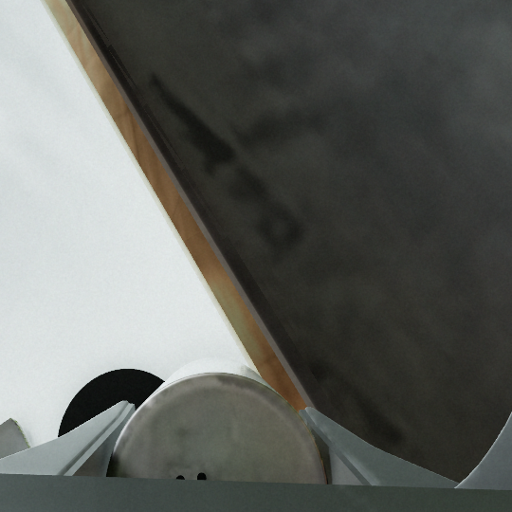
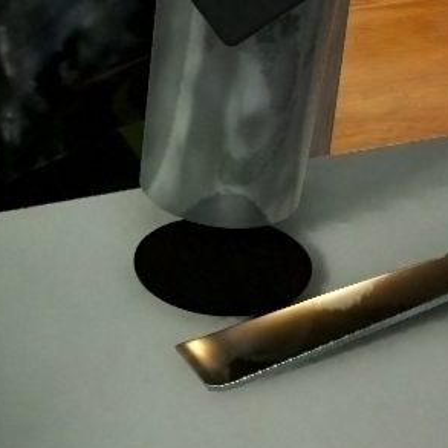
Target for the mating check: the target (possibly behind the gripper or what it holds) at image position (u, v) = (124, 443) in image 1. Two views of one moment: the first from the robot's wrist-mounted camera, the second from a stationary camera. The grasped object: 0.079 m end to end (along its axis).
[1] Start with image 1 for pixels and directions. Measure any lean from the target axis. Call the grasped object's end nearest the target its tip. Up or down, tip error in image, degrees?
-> Up 4°

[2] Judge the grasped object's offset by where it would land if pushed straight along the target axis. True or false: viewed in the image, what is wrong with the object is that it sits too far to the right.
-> True

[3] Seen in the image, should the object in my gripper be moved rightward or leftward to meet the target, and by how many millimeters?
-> Leftward, 21.9 mm

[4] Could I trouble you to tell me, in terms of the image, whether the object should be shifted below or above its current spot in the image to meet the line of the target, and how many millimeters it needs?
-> Below, 2.7 mm

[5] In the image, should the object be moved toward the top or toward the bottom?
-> Bottom

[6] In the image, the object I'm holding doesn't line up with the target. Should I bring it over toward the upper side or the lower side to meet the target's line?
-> lower
